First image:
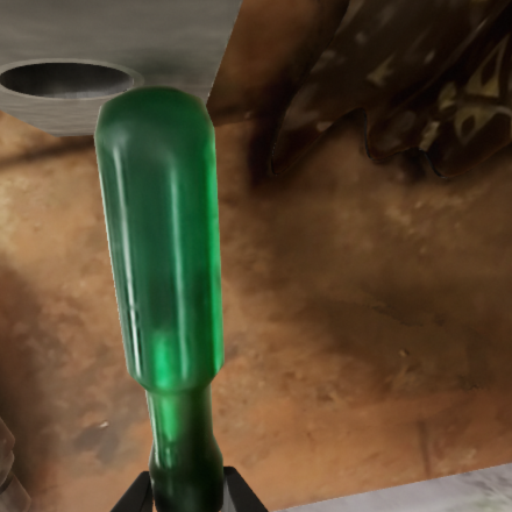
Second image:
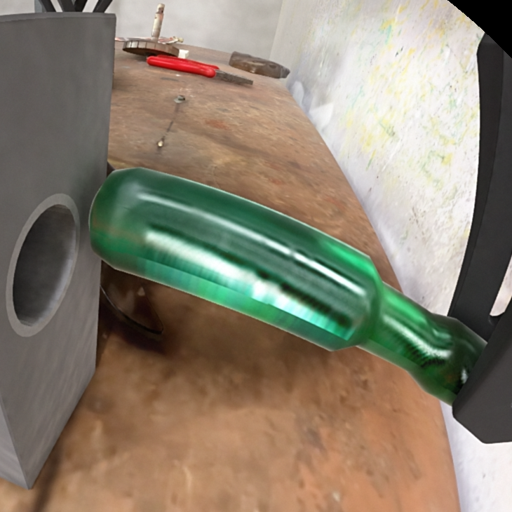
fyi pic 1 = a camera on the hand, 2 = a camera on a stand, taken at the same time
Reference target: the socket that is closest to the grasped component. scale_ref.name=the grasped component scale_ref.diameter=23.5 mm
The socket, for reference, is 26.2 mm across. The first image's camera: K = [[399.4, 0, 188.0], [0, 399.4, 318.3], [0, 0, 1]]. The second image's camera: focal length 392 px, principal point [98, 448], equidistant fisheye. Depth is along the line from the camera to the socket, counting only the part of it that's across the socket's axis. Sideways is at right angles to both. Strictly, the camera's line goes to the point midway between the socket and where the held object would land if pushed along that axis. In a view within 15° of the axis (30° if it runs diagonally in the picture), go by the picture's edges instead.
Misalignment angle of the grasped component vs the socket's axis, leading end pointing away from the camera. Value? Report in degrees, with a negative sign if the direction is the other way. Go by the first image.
-1
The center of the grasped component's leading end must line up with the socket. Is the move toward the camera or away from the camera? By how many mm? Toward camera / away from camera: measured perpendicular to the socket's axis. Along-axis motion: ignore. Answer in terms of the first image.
away, 8.1 mm
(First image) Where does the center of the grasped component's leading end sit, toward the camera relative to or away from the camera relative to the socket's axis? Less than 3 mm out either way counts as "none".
toward
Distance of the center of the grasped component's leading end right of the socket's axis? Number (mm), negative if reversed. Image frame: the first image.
+15.7
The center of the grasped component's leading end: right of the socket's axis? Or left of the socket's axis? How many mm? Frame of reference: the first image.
right, 15.7 mm
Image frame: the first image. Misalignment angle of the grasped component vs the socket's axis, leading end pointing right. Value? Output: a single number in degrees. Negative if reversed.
-1
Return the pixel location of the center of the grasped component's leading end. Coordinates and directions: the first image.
[150, 88]
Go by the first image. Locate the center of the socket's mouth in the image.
[68, 83]
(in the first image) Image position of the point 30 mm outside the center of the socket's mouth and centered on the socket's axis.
[87, 234]
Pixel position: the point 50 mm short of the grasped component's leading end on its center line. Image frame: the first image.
[172, 334]
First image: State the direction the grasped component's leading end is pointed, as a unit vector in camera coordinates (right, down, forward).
[-0.07, -0.95, -0.31]
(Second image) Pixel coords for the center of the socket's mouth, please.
[47, 266]
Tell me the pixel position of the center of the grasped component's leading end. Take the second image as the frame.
[95, 209]
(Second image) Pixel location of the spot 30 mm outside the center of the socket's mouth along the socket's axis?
[191, 311]
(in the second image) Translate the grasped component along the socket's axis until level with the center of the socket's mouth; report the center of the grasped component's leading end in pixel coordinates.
[82, 206]
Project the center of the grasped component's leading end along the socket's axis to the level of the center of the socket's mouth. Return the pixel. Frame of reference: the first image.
[149, 70]
